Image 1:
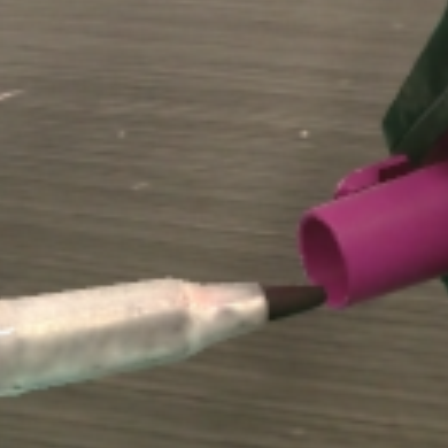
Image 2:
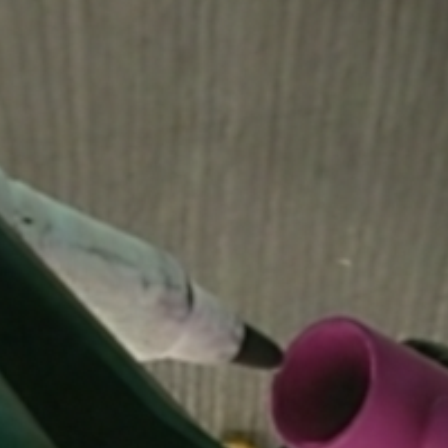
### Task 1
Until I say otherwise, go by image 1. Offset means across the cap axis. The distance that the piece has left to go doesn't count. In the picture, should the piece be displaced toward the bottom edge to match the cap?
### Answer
No

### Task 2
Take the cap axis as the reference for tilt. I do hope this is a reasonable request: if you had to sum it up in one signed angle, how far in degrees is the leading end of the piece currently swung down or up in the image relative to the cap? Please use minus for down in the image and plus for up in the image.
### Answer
-9°

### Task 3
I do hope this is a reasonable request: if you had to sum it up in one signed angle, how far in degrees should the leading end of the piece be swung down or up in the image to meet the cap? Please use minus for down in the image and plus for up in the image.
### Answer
+9°

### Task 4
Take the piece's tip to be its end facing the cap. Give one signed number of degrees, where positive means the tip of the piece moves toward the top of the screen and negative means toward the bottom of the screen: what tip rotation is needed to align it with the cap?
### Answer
9

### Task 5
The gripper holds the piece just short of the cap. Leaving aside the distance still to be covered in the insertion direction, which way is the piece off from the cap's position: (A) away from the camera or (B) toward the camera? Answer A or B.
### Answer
B

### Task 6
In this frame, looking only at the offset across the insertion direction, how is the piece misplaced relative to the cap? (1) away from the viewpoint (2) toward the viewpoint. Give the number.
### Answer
2

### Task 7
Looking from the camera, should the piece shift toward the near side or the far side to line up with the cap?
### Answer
Far side
